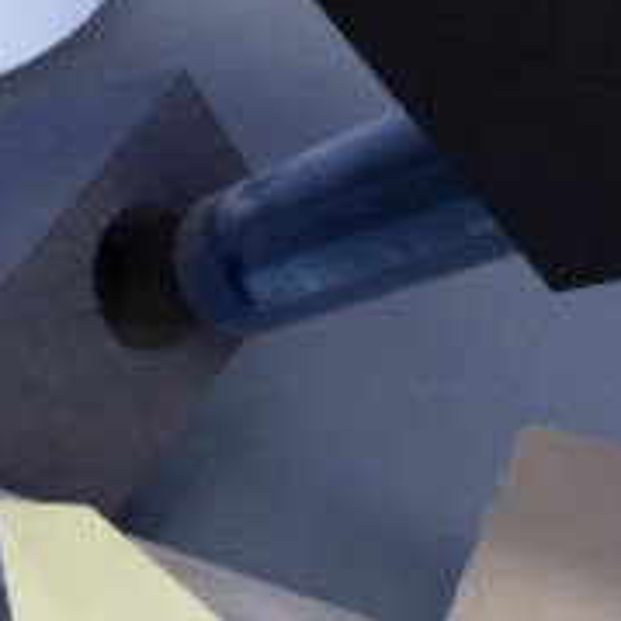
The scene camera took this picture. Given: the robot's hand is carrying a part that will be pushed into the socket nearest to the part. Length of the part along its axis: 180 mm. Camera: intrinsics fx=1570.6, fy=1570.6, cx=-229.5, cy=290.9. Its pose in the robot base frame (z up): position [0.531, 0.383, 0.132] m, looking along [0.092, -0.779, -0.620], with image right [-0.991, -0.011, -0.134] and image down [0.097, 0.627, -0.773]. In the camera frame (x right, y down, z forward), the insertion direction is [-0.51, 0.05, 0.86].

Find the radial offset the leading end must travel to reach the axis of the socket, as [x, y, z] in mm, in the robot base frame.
[5.7, 3.5, 2.2]

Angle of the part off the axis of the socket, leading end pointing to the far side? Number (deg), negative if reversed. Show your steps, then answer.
Leading end at (236, 265)
20 mm back along its center line: (377, 211)
If it were straight, that would be at (416, 251)
The difference has a component of 28.5 px to the near side
At about 7.82 px/mm, that's 28.5 / 7.82 = 3.6 mm
Its back end leans asin(3.6 / 20) = 10° that way, so its leading end points to the far side
Final answer: +10

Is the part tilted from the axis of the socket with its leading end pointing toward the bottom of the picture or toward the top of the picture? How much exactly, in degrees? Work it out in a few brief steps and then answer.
Leading end at (236, 265)
20 mm back along its center line: (377, 211)
If it were straight, that would be at (416, 251)
The difference has a component of 42.4 px toward the top of the picture
At about 11.87 px/mm, that's 42.4 / 11.87 = 3.6 mm
Its back end leans asin(3.6 / 20) = 10° that way, so its leading end points toward the bottom of the picture
Final answer: 10° down

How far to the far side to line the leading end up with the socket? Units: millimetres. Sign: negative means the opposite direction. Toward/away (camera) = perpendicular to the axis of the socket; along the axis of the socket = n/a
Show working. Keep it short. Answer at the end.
Leading end at (236, 265), socket at (151, 278)
Gap along the axis ≈ 4.3 mm
Pushed straight in, it lands at (203, 268)
Its miss has a component of 52.9 px to the far side
Scale that way ≈ 7.54 px/mm
Offset = 52.9 / 7.54 = 7.0 mm
Final answer: -7.0

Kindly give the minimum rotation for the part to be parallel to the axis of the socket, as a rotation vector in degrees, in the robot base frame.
[-9, -11, 4]

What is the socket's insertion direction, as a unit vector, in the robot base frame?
[0.59, -0.64, -0.50]
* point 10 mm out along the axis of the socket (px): (230, 272)
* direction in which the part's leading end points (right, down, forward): [-0.32, 0.21, 0.92]
